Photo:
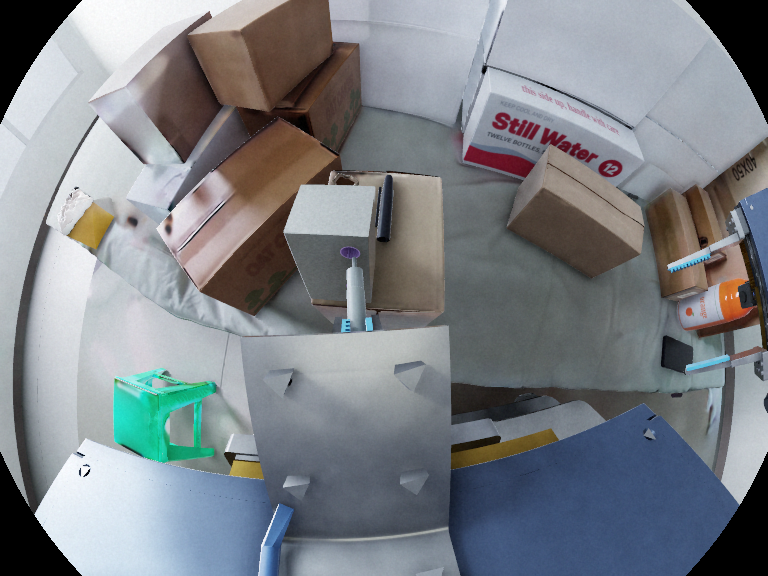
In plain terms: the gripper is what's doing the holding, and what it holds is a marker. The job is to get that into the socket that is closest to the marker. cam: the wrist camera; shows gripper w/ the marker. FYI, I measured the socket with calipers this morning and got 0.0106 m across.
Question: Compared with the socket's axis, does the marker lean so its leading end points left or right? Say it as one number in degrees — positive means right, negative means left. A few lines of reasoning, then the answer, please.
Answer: Leading end at (354, 257)
30 mm back along its center line: (356, 304)
If it were straight, that would be at (347, 304)
The difference has a component of 9.2 px right
At about 1.92 px/mm, that's 9.2 / 1.92 = 4.8 mm
Its back end leans asin(4.8 / 30) = 9° that way, so its leading end points left
Answer: -9
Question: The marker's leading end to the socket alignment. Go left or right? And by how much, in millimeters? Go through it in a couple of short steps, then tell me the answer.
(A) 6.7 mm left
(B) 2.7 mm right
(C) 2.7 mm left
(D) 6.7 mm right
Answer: Leading end at (354, 257), socket at (350, 252)
Gap along the axis ≈ 3.4 mm
Pushed straight in, it lands at (354, 252)
Its miss has a component of 4.6 px right
Scale that way ≈ 1.72 px/mm
Offset = 4.6 / 1.72 = 2.7 mm
Answer: C
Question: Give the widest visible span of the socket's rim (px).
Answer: 18 px
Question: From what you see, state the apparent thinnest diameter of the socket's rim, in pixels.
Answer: 11 px
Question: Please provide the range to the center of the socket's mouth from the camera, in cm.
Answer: 16.8 cm
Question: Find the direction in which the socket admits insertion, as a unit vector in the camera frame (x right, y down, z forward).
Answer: [0.07, -0.87, 0.49]
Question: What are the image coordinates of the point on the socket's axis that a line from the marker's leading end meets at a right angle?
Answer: (349, 257)
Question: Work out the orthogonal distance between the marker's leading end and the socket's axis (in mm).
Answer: 3.0 mm
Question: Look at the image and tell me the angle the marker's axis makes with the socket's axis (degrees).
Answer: 9 degrees
